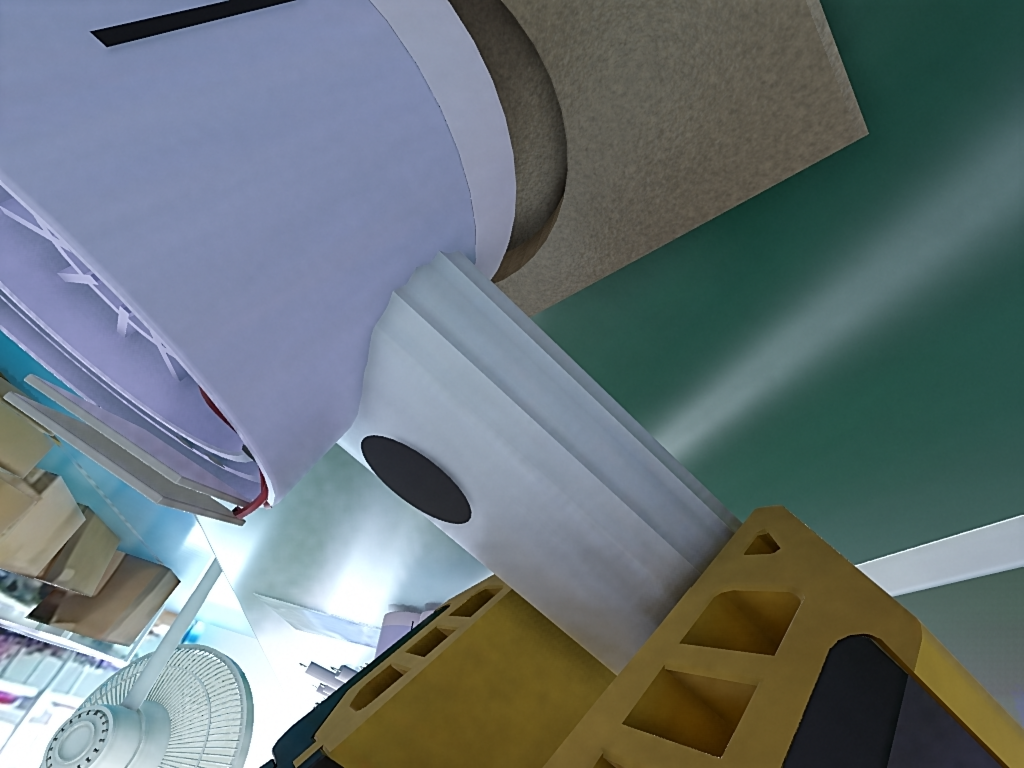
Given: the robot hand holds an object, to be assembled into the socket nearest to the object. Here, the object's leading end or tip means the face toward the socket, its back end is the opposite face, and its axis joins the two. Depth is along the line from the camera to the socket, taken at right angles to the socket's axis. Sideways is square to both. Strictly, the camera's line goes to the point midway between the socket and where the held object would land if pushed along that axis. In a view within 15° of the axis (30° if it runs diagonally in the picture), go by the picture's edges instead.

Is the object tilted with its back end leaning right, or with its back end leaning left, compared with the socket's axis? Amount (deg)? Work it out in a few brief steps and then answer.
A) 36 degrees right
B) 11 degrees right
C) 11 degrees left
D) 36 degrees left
Leading end at (364, 150)
50 mm back along its center line: (83, 307)
If it were straight, that would be at (179, 342)
The difference has a component of 105.4 px left
At about 10.6 px/mm, that's 105.4 / 10.6 = 9.9 mm
Its back end leans asin(9.9 / 50) = 11° that way, so its leading end points right
Answer: C

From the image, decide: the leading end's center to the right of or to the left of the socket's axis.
left

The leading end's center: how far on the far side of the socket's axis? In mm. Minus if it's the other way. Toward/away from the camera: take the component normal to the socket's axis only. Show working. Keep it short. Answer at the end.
Leading end at (364, 150), socket at (402, 158)
Gap along the axis ≈ 13.6 mm
Pushed straight in, it lands at (392, 120)
Its miss has a component of 19.1 px to the near side
Scale that way ≈ 4.21 px/mm
Offset = 19.1 / 4.21 = 4.5 mm
Answer: -4.5
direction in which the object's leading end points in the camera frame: [0.48, -0.66, 0.59]
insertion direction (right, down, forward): [0.22, -0.74, 0.64]
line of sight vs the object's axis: 49 degrees
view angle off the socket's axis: 34 degrees
